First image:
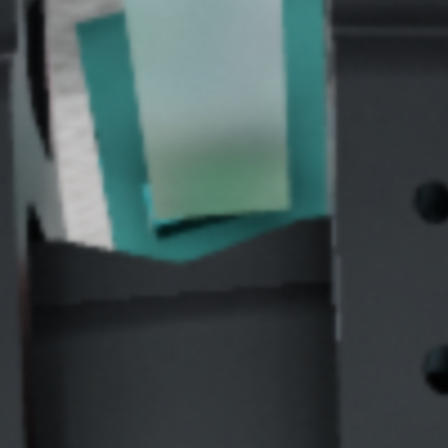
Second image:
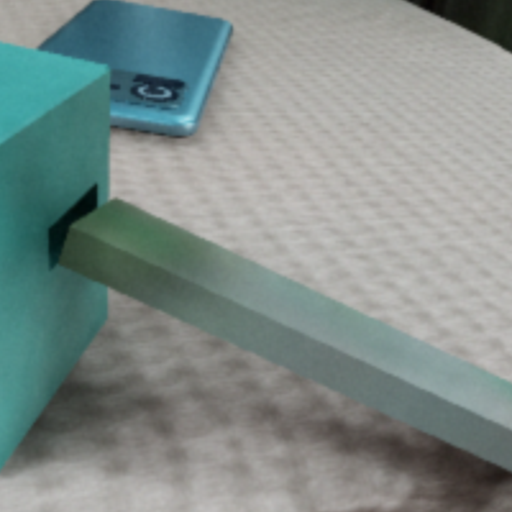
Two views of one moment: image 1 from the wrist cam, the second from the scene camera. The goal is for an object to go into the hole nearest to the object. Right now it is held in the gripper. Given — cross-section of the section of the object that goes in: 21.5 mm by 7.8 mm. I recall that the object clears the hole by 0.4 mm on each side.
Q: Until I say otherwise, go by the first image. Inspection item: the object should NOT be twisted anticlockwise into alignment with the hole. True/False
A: False
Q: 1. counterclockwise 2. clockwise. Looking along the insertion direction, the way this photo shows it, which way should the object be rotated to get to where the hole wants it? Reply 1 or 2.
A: 1
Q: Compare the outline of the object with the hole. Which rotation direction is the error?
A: Clockwise
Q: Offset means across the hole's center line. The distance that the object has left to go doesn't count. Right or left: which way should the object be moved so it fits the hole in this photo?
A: left
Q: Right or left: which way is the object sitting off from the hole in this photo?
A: right
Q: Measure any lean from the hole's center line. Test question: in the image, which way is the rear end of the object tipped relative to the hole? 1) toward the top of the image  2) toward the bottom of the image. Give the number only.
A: 1
